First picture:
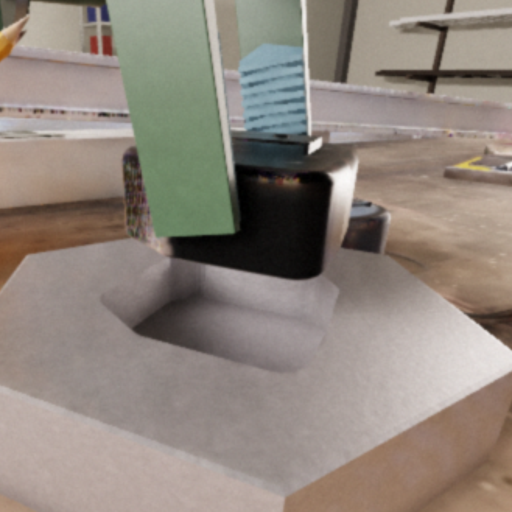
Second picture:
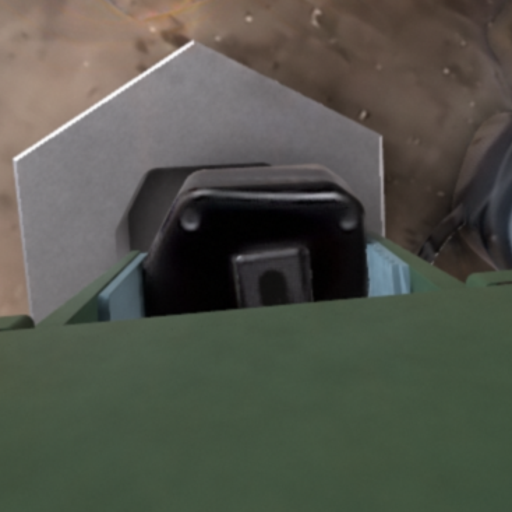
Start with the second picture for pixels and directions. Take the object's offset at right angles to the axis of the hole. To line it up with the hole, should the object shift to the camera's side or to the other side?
the other side

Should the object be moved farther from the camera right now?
Yes

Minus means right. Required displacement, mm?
19.1 mm

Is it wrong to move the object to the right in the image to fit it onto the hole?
Yes

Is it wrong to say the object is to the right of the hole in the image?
No
